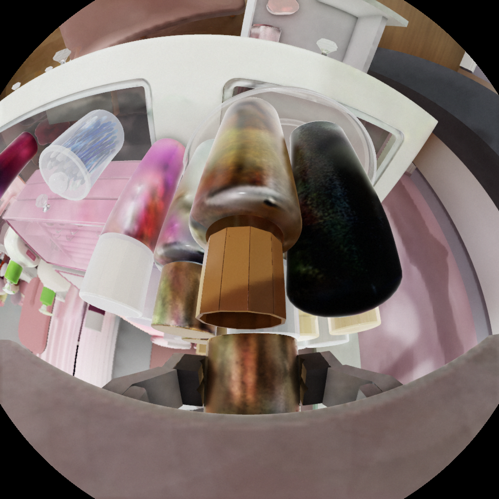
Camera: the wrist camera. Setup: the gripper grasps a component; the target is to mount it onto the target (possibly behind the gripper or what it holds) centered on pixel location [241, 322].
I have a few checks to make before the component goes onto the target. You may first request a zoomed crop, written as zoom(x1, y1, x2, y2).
zoom(140, 280, 300, 440)
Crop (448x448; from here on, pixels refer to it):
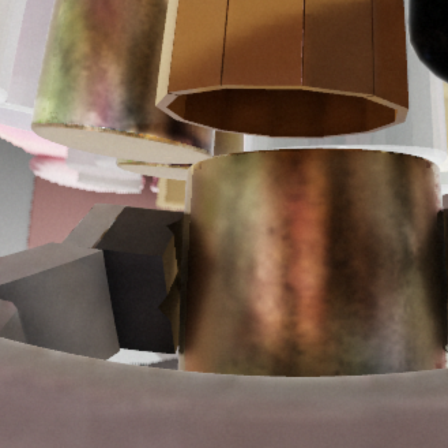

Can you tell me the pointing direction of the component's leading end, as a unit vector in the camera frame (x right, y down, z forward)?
[0.00, -0.78, 0.62]

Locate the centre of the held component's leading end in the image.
(313, 178)

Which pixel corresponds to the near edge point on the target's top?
(279, 86)

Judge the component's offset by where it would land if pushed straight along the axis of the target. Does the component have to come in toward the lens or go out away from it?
in

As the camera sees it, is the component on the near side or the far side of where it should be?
the far side

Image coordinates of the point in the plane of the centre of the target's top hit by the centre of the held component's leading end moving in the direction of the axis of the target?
(314, 139)

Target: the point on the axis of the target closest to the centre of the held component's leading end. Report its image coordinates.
(281, 166)

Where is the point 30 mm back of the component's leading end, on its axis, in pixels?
(314, 363)

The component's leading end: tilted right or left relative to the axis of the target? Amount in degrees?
Left, 1 deg

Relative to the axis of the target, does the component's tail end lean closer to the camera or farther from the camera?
Closer

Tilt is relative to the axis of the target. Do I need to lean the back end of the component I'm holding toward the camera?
No.

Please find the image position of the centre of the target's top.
(283, 118)

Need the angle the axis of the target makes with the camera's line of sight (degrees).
78 deg
